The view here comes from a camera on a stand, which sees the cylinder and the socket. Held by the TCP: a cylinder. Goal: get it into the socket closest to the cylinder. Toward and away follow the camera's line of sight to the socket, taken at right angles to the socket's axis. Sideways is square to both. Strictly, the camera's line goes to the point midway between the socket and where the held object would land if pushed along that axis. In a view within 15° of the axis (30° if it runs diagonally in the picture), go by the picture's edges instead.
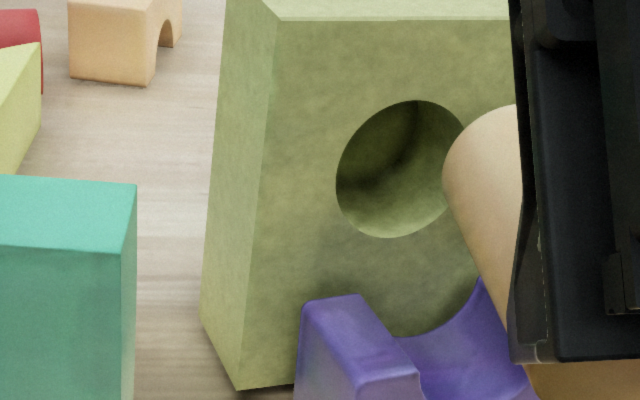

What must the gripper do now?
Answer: Tilt the cylinder's back end 12.3° toward the top of the picture and 2.8° further from the camera, pivoting on its leading end. Move the cylinder 21.2 mm toward the bottom of the picture and 13.6 mm nearer to the camera. Then slide it straight in.
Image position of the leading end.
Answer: (507, 165)
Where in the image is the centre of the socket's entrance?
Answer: (403, 171)
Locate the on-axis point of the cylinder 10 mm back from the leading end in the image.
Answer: (519, 186)
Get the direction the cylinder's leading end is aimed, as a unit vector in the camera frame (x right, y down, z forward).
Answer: [-0.17, -0.58, 0.80]
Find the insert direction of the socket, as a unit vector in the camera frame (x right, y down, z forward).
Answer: [-0.36, -0.46, 0.81]
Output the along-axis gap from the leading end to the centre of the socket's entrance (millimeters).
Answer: 14.3 mm
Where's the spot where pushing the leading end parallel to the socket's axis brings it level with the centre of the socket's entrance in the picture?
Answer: (483, 143)
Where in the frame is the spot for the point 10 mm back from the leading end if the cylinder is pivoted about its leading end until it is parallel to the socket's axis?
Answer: (526, 181)
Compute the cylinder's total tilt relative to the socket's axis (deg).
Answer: 12.6°
